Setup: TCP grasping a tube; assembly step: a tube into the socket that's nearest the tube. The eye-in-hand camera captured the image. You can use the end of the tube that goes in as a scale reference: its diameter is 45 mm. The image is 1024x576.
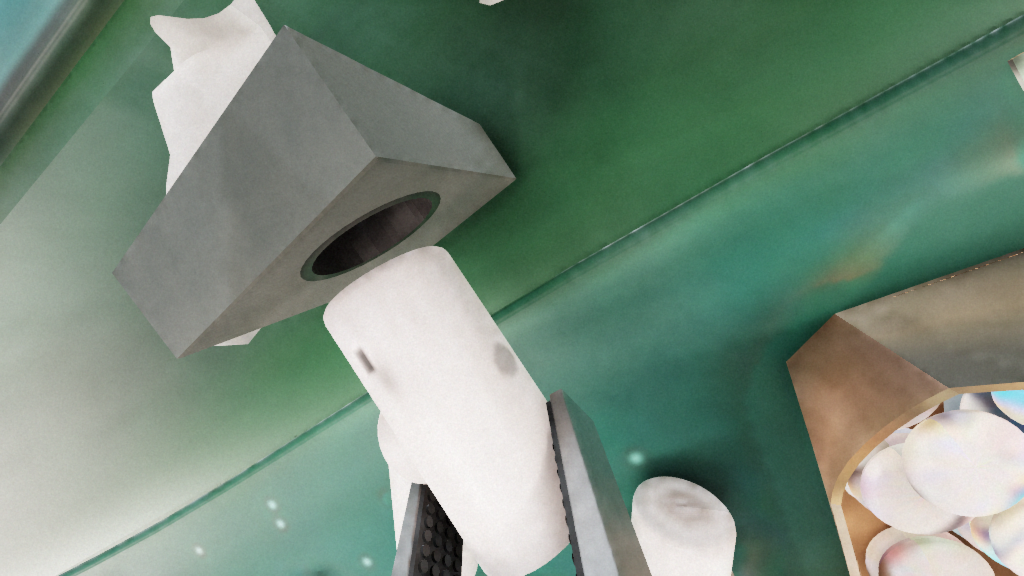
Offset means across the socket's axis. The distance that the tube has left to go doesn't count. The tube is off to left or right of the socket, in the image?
Left
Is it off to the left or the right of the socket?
left
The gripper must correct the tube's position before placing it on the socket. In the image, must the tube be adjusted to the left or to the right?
To the right
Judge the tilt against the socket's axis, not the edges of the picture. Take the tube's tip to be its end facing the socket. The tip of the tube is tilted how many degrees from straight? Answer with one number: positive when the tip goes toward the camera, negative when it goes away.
-5°
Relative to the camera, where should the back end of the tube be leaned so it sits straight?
Away from the camera
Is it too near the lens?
Yes
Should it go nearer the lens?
No
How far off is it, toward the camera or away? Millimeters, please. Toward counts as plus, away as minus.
+4.4 mm
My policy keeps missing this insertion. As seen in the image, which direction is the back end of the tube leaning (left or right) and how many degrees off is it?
Left, 2 degrees
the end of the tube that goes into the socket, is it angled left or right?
right
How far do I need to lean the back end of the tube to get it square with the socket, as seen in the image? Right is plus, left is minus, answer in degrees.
2°
